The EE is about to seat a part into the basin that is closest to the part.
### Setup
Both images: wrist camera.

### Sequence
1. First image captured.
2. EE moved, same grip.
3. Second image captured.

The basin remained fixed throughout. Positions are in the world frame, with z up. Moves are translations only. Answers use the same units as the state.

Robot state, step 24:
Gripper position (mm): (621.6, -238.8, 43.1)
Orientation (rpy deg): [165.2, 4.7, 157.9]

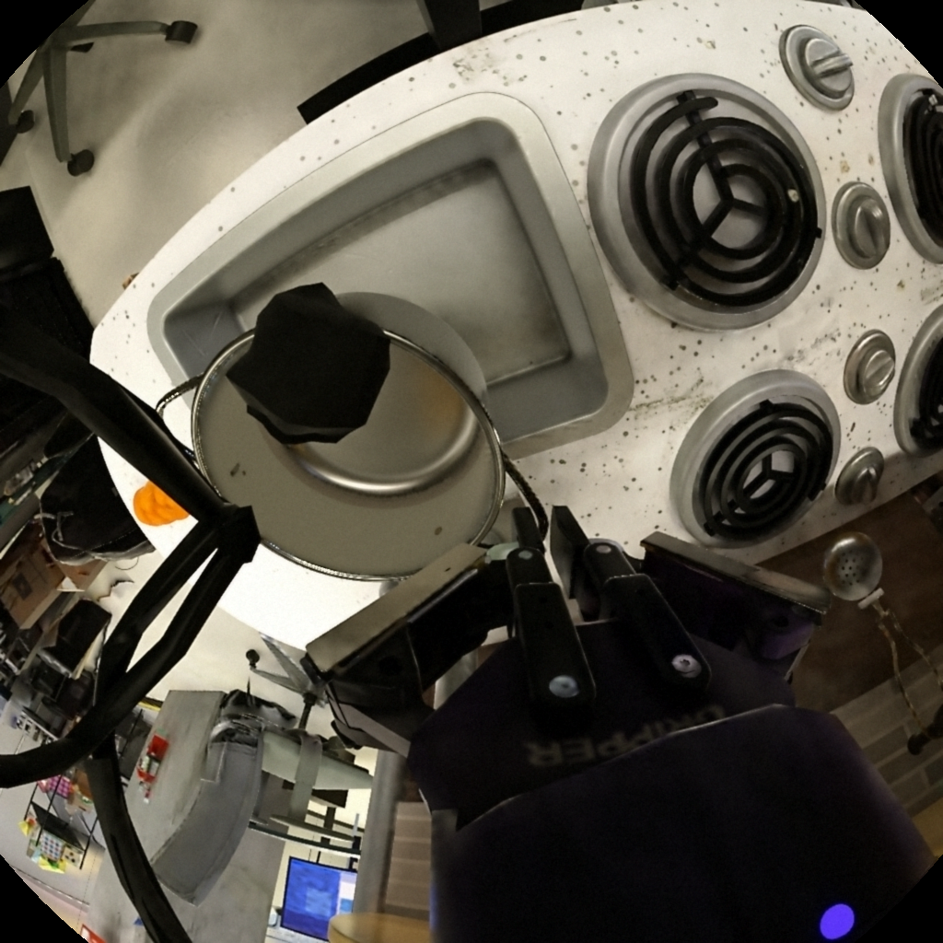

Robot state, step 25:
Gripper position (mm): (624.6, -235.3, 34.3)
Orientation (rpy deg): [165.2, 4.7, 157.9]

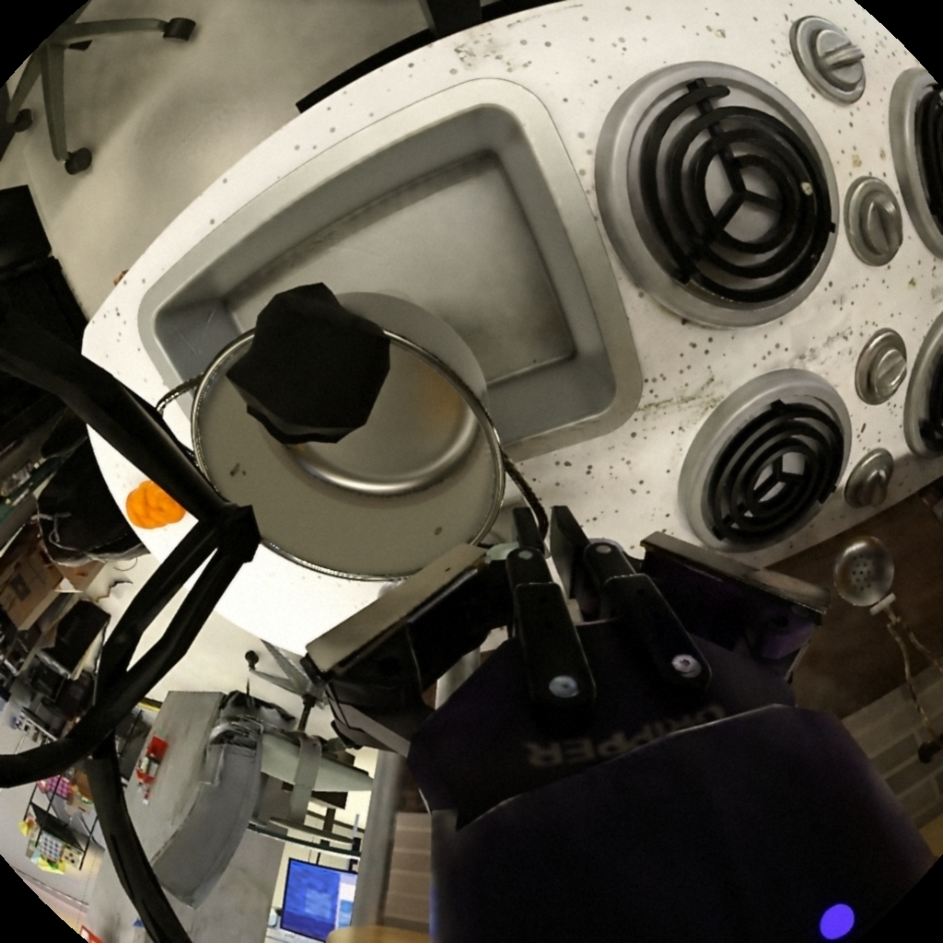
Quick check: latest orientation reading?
[165.2, 4.7, 157.9]
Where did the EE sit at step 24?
(621.6, -238.8, 43.1)
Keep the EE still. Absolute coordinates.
(624.6, -235.3, 34.3)
